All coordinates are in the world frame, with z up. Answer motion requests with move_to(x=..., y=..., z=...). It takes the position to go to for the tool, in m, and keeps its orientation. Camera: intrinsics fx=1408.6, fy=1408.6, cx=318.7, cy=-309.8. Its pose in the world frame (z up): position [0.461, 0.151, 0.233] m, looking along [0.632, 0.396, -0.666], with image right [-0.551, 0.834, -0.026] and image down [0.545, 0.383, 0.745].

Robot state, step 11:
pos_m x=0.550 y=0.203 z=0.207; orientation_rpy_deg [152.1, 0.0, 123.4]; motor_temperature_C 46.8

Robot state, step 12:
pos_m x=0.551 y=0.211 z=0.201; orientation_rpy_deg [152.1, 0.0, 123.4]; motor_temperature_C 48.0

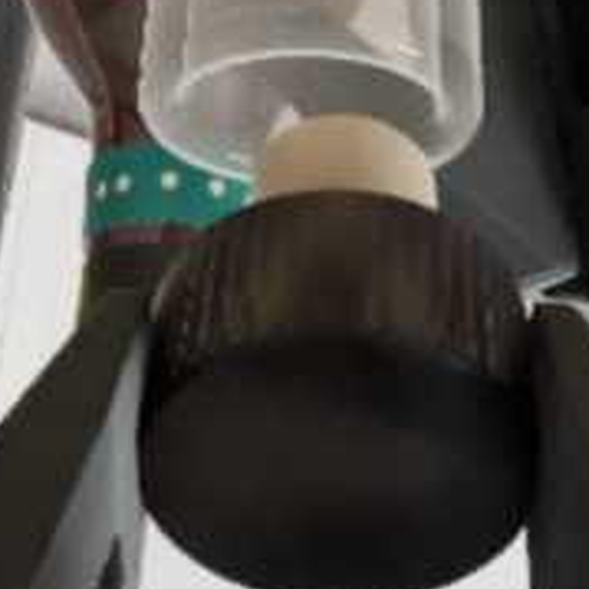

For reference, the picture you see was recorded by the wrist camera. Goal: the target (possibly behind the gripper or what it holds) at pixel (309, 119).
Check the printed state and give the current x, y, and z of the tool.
x=0.551 y=0.211 z=0.201
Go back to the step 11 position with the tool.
move_to(x=0.550, y=0.203, z=0.207)
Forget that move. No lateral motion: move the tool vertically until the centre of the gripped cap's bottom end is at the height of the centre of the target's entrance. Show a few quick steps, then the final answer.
Now at x=0.551 y=0.211 z=0.201
Move by x=0.000 y=0.000 z=-0.005
x: 0.551 + 0.000 = 0.551
y: 0.211 + 0.000 = 0.211
z: 0.201 - 0.005 = 0.196
Answer: move_to(x=0.551, y=0.211, z=0.196)
